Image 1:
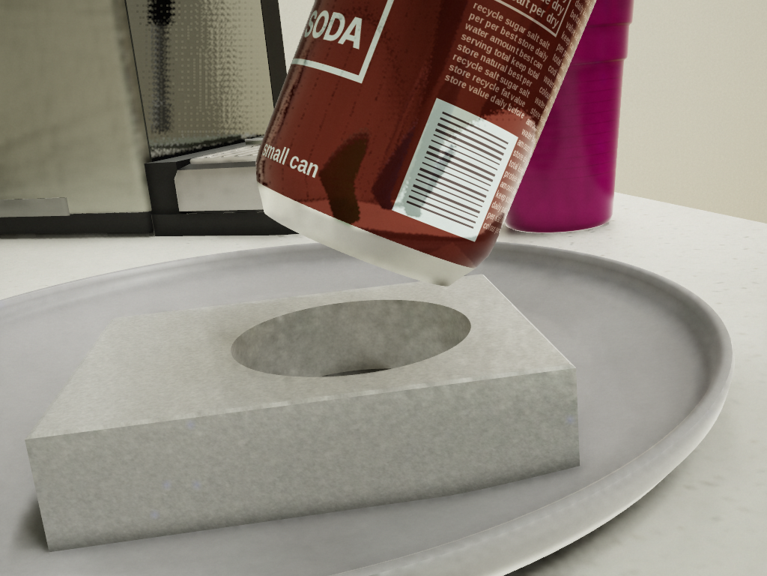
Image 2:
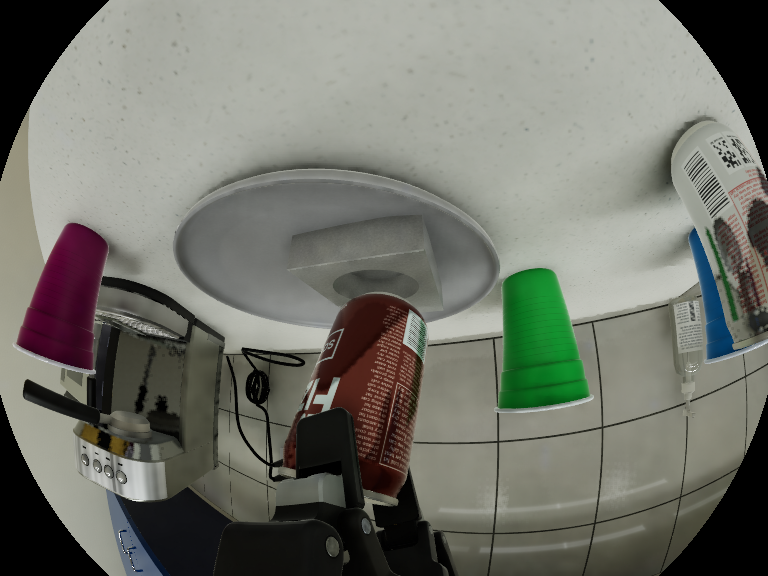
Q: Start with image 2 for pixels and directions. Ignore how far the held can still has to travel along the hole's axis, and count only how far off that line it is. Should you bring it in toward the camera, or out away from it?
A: Out away from it
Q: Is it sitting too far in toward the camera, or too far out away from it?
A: Too far in toward the camera
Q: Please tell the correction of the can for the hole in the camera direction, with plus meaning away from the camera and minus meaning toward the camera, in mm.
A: +5.2 mm
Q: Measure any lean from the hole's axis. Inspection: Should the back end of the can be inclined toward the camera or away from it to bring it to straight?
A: The back end should be inclined 26° away from the camera.
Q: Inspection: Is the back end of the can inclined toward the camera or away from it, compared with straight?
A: The back end is inclined 26° toward the camera.
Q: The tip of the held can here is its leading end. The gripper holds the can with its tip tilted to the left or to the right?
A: The tip is tilted to the right.
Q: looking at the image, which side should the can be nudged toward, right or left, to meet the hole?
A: left
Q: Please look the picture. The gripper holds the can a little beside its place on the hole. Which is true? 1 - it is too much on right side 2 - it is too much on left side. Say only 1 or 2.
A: 1
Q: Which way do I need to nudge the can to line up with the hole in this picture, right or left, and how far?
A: Left, 6.2 mm
